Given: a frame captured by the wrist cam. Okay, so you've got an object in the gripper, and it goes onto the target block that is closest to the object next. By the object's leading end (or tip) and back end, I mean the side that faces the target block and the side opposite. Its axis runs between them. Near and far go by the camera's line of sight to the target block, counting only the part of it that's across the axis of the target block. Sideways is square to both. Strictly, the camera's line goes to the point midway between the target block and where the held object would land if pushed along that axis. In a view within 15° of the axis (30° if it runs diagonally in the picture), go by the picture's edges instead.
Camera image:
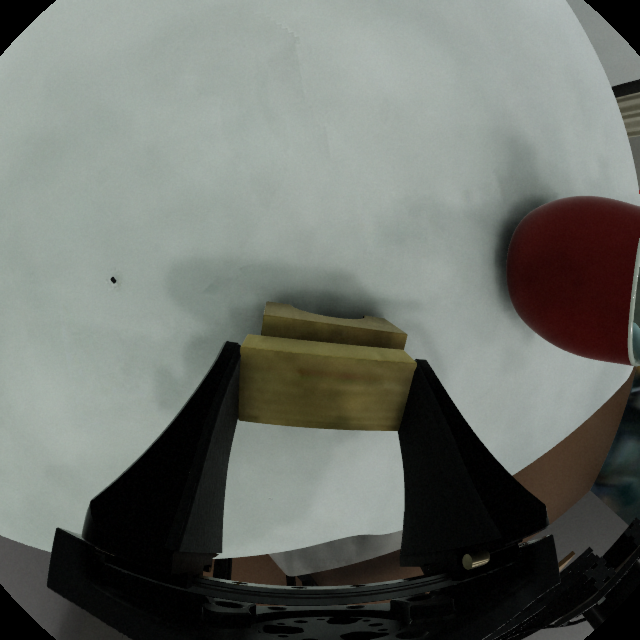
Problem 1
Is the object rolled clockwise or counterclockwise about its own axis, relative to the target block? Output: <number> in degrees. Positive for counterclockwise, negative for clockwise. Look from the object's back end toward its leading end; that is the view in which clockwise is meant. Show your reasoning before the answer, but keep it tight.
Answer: Across its leading end, its midline runs from [245, 369] to [396, 382]
Matched to the target block, that would run from [245, 366] to [395, 385]
So it's rolled about 3° counterclockwise
Answer: 3
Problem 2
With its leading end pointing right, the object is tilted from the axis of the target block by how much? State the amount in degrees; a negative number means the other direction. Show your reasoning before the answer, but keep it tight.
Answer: Leading end at [323, 377]
10 mm back along its center line: [325, 389]
If it were straight, that would be at [327, 389]
The difference has a component of 1.7 px left
At about 2.83 px/mm, that's 1.7 / 2.83 = 0.6 mm
Its back end leans asin(0.6 / 10) = 3° that way, so its leading end points right
Answer: 3
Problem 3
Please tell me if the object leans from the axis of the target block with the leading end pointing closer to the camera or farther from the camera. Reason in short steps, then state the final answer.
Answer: Leading end at [323, 377]
10 mm back along its center line: [325, 389]
If it were straight, that would be at [327, 389]
The difference has a component of 0.9 px closer to the camera
At about 2.44 px/mm, that's 0.9 / 2.44 = 0.4 mm
Its back end leans asin(0.4 / 10) = 2° that way, so its leading end points farther from the camera
Answer: Farther
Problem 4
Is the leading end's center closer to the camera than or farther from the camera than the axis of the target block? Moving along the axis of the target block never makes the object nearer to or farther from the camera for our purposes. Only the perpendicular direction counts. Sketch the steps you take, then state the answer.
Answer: Leading end at [323, 377], target block at [333, 359]
Gap along the axis ≈ 5.3 mm
Pushed straight on, it lands at [321, 371]
Its miss has a component of 6.2 px farther from the camera
Scale that way ≈ 2.25 px/mm
Offset = 6.2 / 2.25 = 2.8 mm
Answer: Farther
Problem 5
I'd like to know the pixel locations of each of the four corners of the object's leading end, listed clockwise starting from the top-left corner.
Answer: [247, 333], [404, 349], [388, 412], [244, 401]
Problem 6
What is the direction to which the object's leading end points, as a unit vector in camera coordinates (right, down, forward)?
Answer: [-0.08, -0.24, 0.97]
